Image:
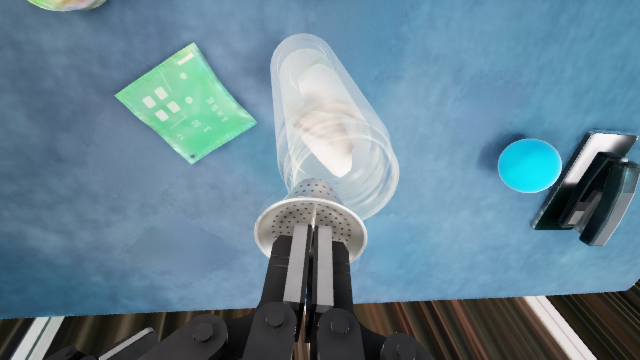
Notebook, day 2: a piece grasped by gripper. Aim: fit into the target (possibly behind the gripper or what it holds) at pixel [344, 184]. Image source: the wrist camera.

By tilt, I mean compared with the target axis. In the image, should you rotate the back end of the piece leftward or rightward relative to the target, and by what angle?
Rightward, 11.8°

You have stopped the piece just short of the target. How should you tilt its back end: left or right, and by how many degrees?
Right, 11.8°

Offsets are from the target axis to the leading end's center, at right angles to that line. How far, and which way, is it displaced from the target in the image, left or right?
15 mm left

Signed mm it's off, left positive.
15 mm

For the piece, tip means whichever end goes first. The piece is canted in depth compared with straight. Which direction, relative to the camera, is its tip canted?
Toward the camera

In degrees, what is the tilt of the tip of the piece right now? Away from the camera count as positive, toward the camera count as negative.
-3.5°

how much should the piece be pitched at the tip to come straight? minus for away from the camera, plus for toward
-3.5°
